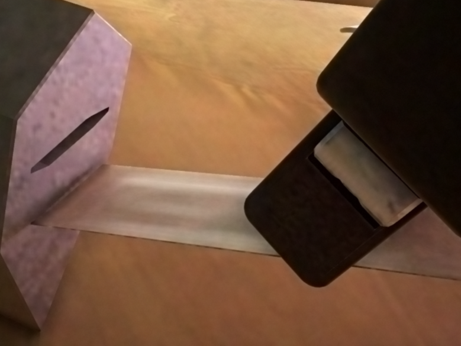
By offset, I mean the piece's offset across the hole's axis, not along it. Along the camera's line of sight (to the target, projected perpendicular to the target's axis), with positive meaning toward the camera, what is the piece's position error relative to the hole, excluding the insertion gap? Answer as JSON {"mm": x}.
{"mm": -9.8}
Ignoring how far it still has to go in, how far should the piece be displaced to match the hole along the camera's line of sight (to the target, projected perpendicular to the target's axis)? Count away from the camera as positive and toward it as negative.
-9.8 mm
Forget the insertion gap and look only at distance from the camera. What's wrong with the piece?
Too far from the camera.
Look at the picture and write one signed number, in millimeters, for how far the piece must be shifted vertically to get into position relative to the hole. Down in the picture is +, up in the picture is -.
-13.1 mm
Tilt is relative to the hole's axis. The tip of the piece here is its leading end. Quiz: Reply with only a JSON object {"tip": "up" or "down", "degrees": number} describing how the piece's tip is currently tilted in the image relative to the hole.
{"tip": "down", "degrees": 14}
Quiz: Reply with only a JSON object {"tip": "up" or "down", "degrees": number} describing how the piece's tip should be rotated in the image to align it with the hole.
{"tip": "up", "degrees": 14}
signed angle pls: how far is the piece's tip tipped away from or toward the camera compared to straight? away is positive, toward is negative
+12°
